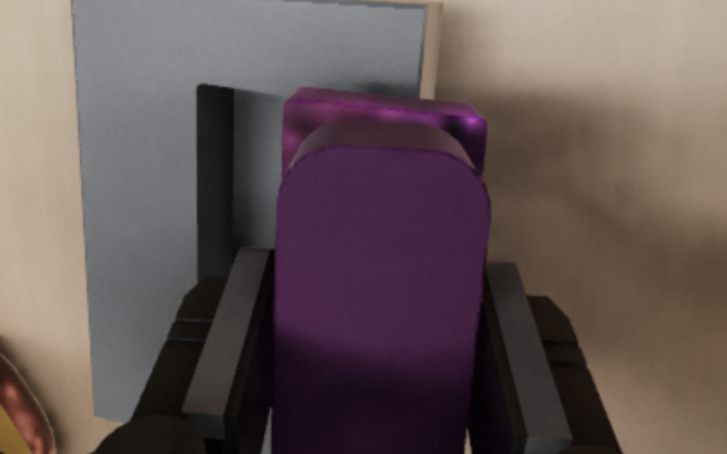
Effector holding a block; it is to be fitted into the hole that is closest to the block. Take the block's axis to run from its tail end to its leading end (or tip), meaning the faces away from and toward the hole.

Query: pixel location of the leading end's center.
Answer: x=373, y=263

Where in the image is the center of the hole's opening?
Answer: x=262, y=236

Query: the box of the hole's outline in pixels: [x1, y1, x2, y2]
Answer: [196, 83, 341, 379]

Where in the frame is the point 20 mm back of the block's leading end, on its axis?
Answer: x=372, y=310

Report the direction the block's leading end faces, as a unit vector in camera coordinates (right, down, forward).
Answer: [0.07, -0.26, 0.96]

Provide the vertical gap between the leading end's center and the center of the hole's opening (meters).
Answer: 0.0156

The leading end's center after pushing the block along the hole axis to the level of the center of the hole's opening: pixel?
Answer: x=388, y=235

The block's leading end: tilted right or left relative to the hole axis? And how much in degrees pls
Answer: 11.4 degrees left

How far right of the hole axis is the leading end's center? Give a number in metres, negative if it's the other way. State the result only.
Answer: 0.0283

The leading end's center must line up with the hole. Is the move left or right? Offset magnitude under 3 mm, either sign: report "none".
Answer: left

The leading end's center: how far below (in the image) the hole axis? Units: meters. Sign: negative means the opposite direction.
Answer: -0.0033
